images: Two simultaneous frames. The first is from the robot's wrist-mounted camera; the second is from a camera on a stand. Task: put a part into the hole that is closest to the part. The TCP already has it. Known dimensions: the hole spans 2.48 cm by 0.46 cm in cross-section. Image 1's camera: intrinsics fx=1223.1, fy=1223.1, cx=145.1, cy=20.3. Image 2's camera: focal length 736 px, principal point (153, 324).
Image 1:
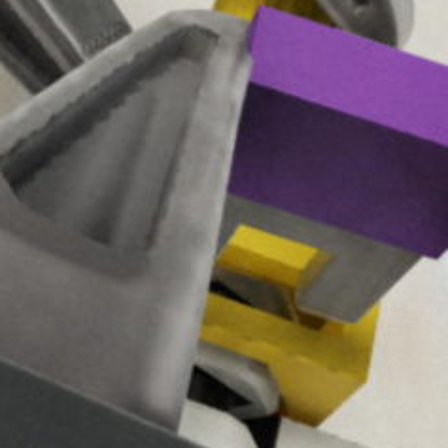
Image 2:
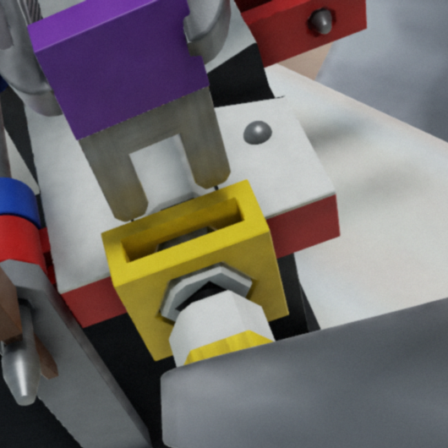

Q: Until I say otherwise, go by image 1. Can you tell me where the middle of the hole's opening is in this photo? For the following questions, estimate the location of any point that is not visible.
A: (245, 276)
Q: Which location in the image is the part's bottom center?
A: (244, 285)
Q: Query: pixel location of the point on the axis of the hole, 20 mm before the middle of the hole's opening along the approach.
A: (301, 197)
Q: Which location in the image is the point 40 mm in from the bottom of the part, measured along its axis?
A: (380, 101)
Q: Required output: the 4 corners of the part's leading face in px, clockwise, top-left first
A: (149, 243), (344, 305), (341, 328), (143, 265)
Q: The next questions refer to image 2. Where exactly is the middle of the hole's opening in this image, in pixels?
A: (181, 230)
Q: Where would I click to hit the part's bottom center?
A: (174, 199)
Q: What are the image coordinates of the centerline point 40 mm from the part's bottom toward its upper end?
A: (107, 21)
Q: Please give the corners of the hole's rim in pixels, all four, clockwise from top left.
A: (119, 240), (235, 197), (244, 219), (125, 263)
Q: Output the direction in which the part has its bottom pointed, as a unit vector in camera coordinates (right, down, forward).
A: [0.28, 0.55, 0.79]
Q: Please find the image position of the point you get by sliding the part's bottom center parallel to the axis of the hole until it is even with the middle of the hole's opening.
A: (180, 216)
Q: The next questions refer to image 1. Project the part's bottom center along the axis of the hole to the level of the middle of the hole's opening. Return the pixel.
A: (232, 303)
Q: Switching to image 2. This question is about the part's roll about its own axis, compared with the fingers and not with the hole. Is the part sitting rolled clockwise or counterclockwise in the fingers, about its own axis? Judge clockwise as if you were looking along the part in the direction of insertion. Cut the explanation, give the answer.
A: counterclockwise
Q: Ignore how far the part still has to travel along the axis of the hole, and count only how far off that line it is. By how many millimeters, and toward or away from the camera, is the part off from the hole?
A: 3.7 mm away from the camera.
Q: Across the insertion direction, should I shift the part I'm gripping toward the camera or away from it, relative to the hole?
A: I should shift it toward the camera.
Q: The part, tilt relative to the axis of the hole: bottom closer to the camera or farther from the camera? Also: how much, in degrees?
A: closer, 1°
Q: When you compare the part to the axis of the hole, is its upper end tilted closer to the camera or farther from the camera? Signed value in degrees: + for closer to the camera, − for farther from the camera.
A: -1
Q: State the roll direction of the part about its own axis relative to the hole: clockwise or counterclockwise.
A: counterclockwise
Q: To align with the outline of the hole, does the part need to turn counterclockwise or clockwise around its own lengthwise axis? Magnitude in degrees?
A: clockwise, 2°
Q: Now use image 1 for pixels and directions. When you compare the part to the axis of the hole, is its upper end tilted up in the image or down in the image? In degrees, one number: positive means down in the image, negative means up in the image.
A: 1
